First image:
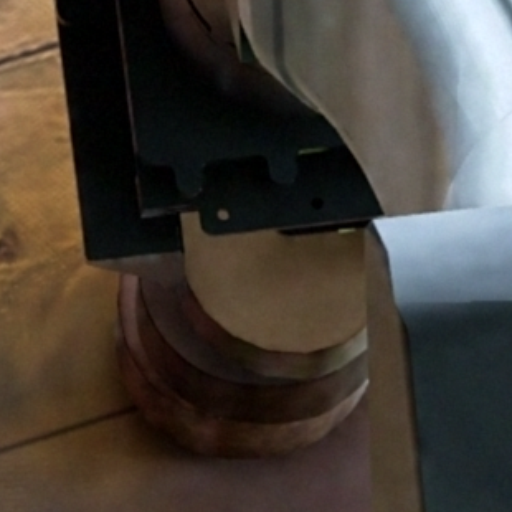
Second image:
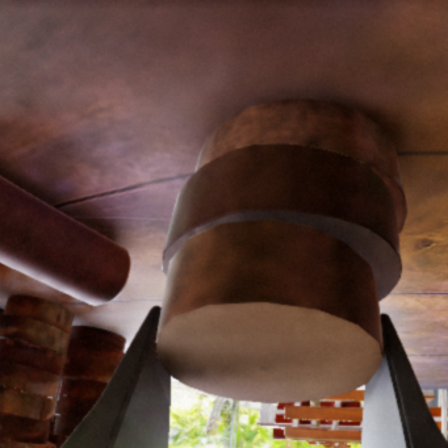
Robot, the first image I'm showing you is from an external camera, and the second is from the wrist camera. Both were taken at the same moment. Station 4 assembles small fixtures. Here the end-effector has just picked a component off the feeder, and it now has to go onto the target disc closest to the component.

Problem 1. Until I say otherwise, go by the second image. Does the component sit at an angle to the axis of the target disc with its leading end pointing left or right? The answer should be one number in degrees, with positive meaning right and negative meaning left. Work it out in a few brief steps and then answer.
Leading end at [270, 297]
10 mm back along its center line: [268, 334]
If it were straight, that would be at [266, 336]
The difference has a component of 1.3 px right
At about 4.23 px/mm, that's 1.3 / 4.23 = 0.3 mm
Its back end leans asin(0.3 / 10) = 2° that way, so its leading end points left
Final answer: -2
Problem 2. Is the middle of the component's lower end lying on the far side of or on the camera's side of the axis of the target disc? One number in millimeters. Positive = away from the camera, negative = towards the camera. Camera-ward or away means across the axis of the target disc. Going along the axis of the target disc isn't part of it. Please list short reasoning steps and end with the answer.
The second image: leading end at [270, 297], target disc at [285, 282]
The first image: leading end at [283, 268], target disc at [263, 264]
Let g be the gap along the axis, d the offset away from the second image's camera, and s the offset to the right in the second image
s ≈ -3.6 mm
In the second image it looks 4.0 mm out along the axis: 0.91 g + 0.41 d + 0.01 s = 4.0
In the first image it looks -0.5 mm out along the axis: 0.54 g + 0.82 d - 0.18 s = -0.5
Solving: g = 7.2 mm, d = -6.1 mm
Final answer: -6.1
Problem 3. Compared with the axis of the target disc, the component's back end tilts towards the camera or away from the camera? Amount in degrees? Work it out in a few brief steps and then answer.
If it were straight, the component would be seen about 68° from end-on
It's seen about 58° from end-on
Its back end leans 68 - 58 = 10° towards the camera, so its leading end points away from the camera
Final answer: 10 degrees towards
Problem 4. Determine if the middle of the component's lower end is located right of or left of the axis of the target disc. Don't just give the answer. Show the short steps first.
Leading end at [270, 297], target disc at [285, 282]
Gap along the axis ≈ 7.1 mm
Pushed straight on, it lands at [272, 272]
Its miss has a component of 13.7 px left
Scale that way ≈ 3.83 px/mm
Offset = 13.7 / 3.83 = 3.6 mm
Final answer: left
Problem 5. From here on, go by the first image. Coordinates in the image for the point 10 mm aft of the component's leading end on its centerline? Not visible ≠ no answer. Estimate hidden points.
[286, 252]
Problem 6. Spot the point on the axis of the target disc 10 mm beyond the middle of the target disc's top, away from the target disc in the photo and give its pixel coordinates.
[266, 242]
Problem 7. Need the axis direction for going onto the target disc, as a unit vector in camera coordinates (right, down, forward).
[-0.02, 0.53, 0.85]
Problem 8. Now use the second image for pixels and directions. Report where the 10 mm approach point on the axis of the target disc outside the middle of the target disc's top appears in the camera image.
[282, 317]
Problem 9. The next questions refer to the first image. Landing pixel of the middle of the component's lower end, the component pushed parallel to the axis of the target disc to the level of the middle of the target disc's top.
[282, 284]
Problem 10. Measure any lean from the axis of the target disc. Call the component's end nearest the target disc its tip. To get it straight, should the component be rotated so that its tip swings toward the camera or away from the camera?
Toward the camera
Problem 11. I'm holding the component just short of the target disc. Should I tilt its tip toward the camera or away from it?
Toward the camera.
